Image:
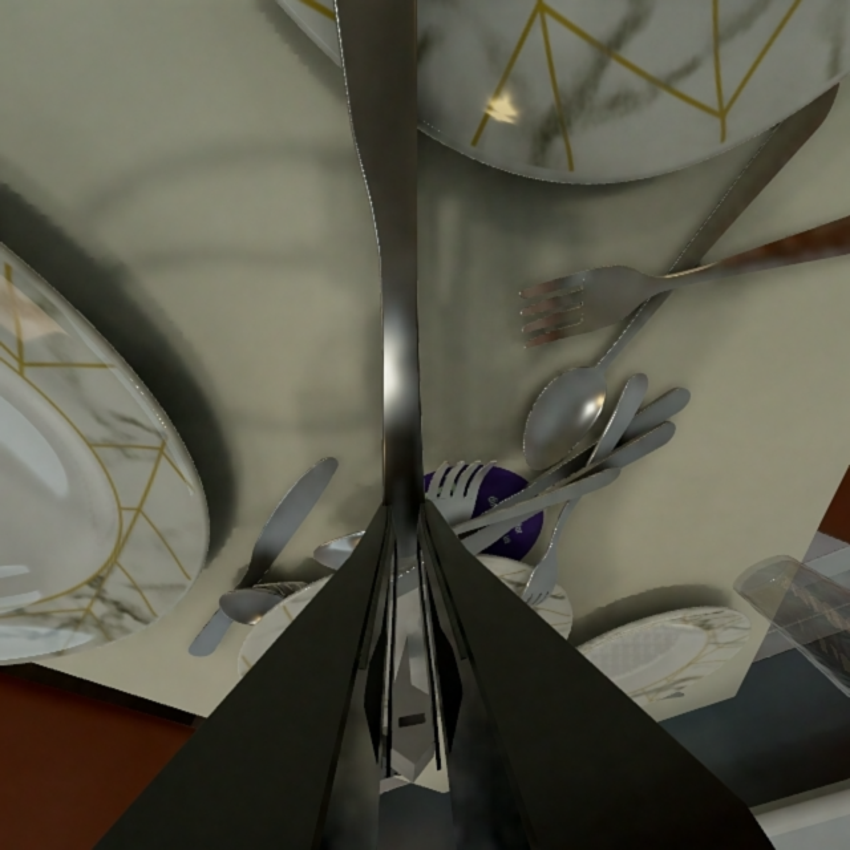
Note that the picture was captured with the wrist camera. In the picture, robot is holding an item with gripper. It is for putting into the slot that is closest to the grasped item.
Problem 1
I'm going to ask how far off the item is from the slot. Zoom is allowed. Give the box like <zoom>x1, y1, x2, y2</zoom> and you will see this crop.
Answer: <zoom>210, 340, 610, 740</zoom>
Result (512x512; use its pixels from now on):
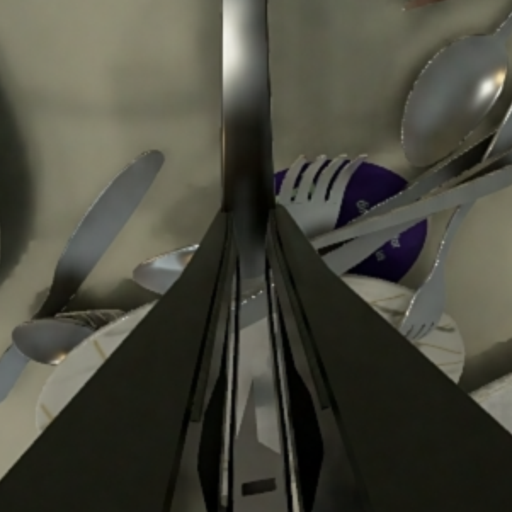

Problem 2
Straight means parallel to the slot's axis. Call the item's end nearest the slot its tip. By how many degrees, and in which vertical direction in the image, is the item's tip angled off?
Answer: 5° down

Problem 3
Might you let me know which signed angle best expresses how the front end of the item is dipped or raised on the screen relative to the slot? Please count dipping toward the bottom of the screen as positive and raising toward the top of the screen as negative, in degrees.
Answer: +5°

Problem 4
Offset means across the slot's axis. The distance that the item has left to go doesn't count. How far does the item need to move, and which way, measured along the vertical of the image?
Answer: 5.3 mm toward the bottom

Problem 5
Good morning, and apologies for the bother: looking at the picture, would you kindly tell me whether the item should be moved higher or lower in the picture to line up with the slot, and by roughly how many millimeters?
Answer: Lower, by 5.3 mm

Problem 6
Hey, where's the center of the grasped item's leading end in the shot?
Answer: [250, 274]

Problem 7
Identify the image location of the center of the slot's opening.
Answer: [259, 486]

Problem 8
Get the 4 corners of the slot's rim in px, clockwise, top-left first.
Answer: [241, 483], [275, 476], [277, 490], [241, 497]

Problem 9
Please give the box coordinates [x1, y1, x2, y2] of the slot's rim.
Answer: [241, 476, 277, 497]

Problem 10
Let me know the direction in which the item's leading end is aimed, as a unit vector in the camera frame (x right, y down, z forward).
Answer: [0.00, 0.94, 0.35]

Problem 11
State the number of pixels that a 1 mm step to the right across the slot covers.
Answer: 1.9

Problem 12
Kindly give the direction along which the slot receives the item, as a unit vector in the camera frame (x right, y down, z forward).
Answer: [-0.04, 0.90, 0.44]

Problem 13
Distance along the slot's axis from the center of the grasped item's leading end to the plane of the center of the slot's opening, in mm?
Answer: Hard to tell from nearly end-on: about 147 to 173 mm. A look from the side would settle it.

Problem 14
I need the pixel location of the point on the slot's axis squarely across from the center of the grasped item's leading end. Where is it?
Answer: [270, 291]

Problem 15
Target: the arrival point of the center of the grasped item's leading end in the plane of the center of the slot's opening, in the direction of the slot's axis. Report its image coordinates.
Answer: [247, 471]
